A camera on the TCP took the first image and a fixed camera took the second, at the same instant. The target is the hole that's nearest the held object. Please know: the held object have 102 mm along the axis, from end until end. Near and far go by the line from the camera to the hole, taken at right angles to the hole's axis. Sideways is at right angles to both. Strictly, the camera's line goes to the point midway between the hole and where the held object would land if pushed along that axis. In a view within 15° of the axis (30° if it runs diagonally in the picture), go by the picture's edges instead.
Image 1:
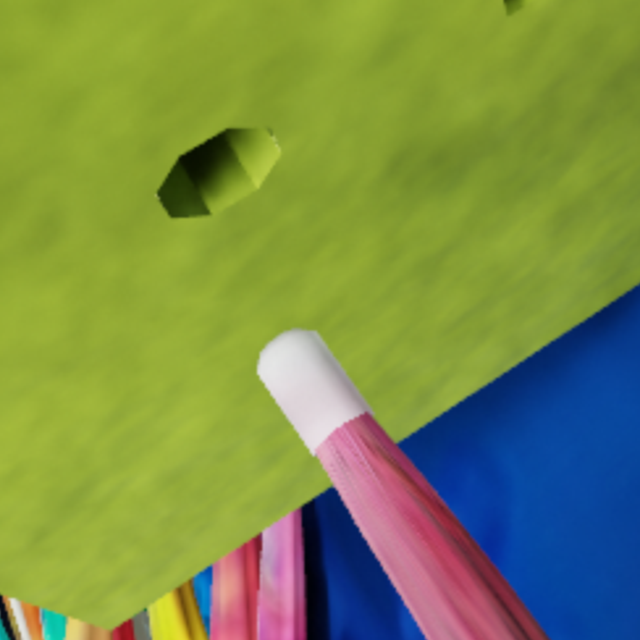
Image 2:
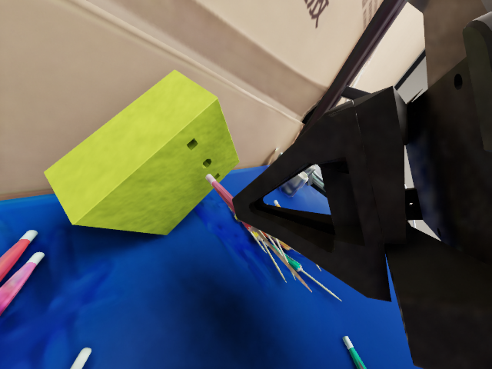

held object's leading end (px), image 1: (279, 341)
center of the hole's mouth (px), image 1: (220, 173)
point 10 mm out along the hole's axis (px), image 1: (288, 282)
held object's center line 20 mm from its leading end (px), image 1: (442, 576)
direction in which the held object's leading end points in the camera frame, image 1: [-0.57, -0.75, 0.35]
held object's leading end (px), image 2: (207, 175)
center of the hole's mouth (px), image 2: (206, 163)
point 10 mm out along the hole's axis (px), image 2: (215, 170)
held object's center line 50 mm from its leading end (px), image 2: (251, 224)
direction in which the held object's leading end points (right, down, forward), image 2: [-0.67, -0.68, 0.29]
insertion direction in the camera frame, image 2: [-0.72, -0.61, 0.33]
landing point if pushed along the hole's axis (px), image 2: (199, 167)
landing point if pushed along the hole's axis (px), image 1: (214, 234)
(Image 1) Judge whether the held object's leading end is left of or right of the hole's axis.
left
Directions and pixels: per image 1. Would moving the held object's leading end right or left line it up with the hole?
right
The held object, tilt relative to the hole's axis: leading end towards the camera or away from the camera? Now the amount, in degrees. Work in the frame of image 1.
towards, 5 degrees
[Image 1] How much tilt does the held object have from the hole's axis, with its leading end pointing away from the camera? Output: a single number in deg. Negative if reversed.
-5
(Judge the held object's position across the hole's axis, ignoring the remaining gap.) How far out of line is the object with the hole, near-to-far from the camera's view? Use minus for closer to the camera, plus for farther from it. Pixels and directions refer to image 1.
+7.2 mm
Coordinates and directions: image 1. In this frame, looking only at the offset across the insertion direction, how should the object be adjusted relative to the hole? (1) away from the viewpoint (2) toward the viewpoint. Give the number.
2
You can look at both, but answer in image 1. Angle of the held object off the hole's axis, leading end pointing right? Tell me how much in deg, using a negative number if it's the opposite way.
-3
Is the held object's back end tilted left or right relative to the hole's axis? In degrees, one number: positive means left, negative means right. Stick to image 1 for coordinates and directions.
-3
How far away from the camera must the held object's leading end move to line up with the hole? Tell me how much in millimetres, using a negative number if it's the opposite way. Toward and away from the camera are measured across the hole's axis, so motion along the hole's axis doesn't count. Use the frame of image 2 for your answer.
3.6
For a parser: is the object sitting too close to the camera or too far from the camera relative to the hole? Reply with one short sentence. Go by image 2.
It is too close to the camera.
